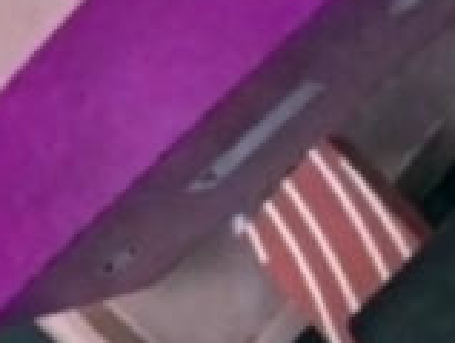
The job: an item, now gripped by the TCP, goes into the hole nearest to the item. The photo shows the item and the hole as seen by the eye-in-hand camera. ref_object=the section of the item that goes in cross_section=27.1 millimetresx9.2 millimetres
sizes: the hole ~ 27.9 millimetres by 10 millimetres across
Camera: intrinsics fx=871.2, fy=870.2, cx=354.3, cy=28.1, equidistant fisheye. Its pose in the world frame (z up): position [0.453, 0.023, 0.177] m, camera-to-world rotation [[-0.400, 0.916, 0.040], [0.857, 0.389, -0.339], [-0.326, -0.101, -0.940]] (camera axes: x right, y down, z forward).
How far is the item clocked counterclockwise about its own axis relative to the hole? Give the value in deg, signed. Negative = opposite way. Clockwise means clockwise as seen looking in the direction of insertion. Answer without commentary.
6
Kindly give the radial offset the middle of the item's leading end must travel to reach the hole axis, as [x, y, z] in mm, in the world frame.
[-0.1, 0.1, 0.4]
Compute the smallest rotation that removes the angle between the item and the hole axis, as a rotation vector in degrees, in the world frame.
[-4, 2, -5]
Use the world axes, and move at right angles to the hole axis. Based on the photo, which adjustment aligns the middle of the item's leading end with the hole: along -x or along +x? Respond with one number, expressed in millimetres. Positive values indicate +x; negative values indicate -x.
0
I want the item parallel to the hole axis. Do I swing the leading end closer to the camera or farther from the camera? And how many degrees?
closer, 6 degrees
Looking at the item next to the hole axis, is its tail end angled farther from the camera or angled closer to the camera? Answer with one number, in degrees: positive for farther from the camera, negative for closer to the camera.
-6
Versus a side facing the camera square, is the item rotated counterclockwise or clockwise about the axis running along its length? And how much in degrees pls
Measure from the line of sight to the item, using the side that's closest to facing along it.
counterclockwise, 26 degrees
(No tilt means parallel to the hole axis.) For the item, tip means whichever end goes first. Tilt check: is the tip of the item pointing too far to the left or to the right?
left
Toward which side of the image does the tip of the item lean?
Left
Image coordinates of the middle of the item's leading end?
[290, 184]
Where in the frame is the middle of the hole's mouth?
[255, 137]
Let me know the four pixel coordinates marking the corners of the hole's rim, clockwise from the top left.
[195, 183], [296, 90], [316, 92], [218, 180]
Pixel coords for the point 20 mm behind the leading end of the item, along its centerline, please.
[358, 261]
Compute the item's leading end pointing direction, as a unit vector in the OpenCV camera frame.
[-0.64, -0.66, 0.38]
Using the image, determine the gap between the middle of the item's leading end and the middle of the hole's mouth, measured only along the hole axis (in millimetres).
11 mm
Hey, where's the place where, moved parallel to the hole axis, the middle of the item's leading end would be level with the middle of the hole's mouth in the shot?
[256, 138]
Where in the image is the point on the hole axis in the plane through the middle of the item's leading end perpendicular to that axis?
[290, 184]
